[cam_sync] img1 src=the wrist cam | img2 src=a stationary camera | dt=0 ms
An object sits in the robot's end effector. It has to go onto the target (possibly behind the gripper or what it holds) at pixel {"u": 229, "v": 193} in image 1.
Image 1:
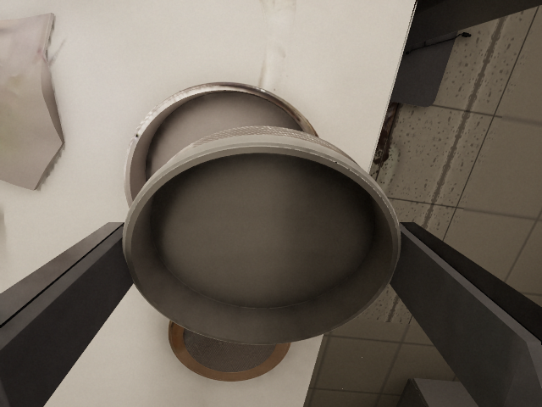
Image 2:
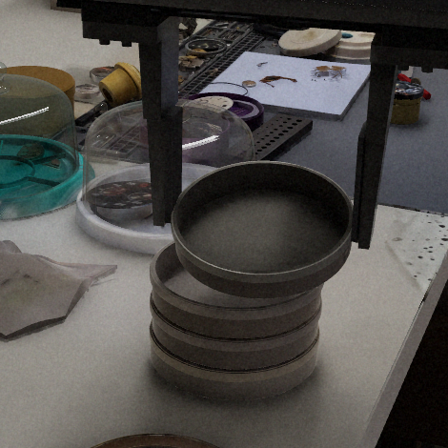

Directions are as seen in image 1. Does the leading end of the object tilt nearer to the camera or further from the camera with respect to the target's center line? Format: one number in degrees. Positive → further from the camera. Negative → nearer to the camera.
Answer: -13
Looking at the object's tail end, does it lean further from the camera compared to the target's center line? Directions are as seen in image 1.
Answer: yes
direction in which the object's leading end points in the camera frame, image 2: [0.02, 0.79, 0.61]
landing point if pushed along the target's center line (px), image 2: [261, 279]
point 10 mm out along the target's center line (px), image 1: [225, 203]
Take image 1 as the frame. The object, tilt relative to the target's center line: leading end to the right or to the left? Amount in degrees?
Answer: left, 1°
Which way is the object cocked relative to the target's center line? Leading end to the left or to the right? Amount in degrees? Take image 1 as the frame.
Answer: left, 1°
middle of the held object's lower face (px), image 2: [263, 240]
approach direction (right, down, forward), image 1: [-0.04, -0.36, 0.93]
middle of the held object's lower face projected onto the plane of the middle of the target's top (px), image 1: [263, 214]
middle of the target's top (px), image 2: [237, 266]
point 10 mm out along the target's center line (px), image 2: [238, 243]
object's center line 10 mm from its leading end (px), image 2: [263, 220]
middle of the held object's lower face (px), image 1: [263, 236]
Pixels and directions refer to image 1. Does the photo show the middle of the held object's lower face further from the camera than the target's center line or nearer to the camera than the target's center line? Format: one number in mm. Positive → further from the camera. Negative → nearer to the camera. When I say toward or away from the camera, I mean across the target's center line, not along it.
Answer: 6.2
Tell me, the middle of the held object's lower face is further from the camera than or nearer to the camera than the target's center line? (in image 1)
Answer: further
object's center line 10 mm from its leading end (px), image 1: [263, 261]
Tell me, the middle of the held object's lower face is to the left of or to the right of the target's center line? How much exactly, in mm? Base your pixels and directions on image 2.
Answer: right, 9.7 mm
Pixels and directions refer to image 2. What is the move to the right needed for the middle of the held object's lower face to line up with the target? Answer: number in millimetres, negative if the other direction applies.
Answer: -9.7
